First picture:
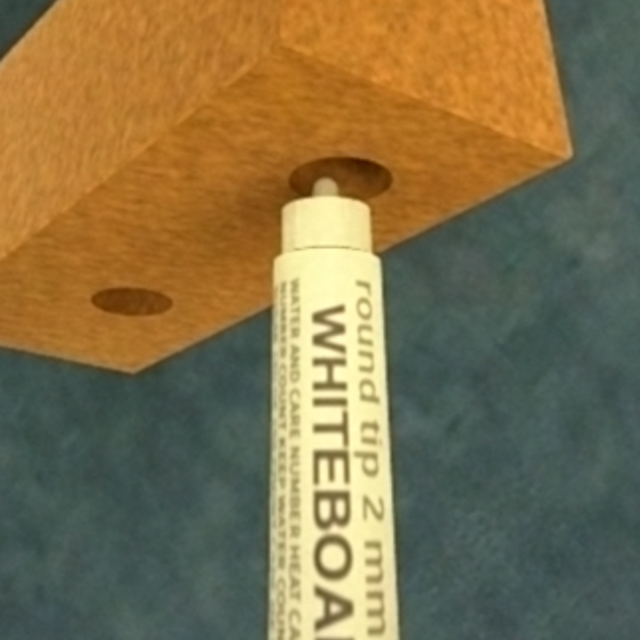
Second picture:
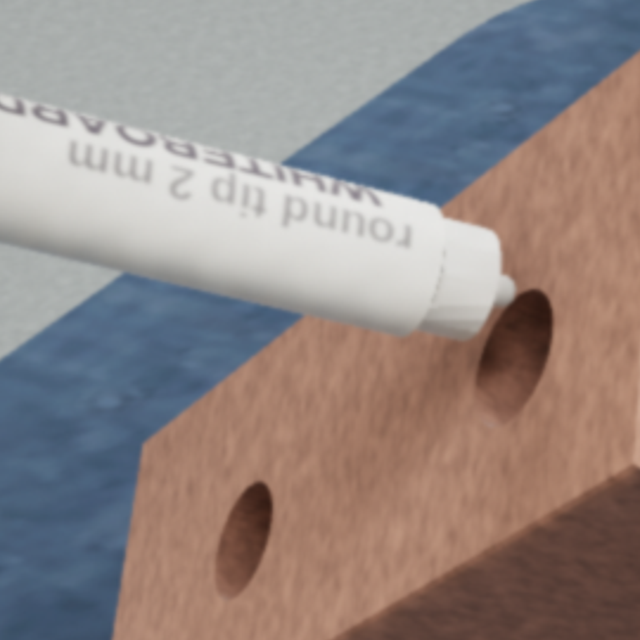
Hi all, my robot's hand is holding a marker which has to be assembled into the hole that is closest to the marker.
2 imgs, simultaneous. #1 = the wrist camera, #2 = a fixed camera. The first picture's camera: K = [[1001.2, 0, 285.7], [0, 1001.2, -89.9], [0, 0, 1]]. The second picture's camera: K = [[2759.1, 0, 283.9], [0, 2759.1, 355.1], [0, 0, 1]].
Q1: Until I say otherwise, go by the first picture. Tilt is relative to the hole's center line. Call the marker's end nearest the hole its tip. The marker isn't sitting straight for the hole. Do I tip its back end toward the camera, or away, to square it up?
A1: Toward
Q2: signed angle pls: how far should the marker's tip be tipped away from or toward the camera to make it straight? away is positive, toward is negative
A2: +7°
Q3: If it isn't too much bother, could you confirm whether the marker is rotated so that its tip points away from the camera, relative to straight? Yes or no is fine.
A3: No
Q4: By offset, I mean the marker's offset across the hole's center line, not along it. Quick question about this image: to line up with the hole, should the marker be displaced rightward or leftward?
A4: It should be displaced rightward.
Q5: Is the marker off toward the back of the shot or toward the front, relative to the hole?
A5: Toward the front
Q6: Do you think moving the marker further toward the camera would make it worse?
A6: Yes
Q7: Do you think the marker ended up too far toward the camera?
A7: Yes
